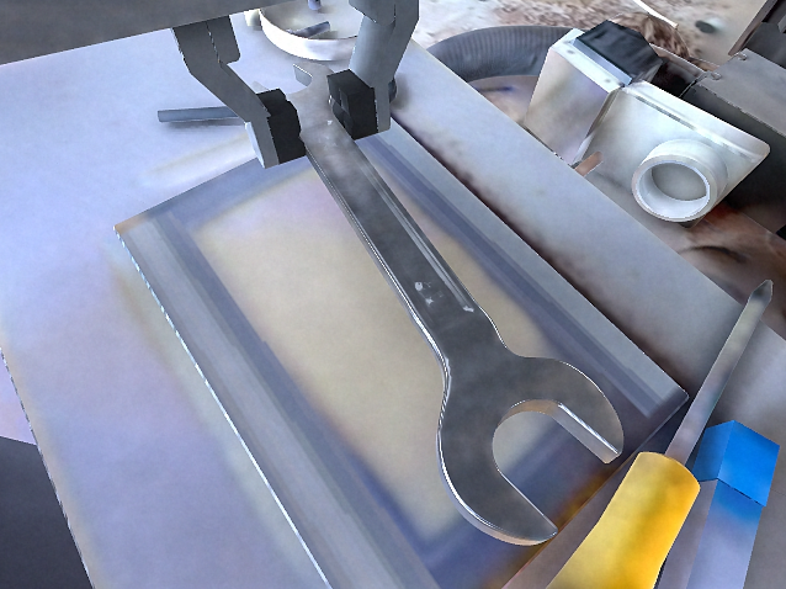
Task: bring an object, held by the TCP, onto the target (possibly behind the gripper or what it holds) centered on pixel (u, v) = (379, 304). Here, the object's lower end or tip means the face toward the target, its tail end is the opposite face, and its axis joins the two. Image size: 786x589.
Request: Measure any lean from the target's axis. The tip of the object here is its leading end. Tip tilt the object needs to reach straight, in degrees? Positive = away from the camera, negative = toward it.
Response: +8°

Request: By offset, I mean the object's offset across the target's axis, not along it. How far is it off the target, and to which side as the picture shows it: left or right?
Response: 2.0 mm to the left

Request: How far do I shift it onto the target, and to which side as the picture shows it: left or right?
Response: 2.0 mm to the right

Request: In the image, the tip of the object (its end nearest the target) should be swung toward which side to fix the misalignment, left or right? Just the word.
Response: left

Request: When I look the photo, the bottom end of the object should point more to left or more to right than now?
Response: left
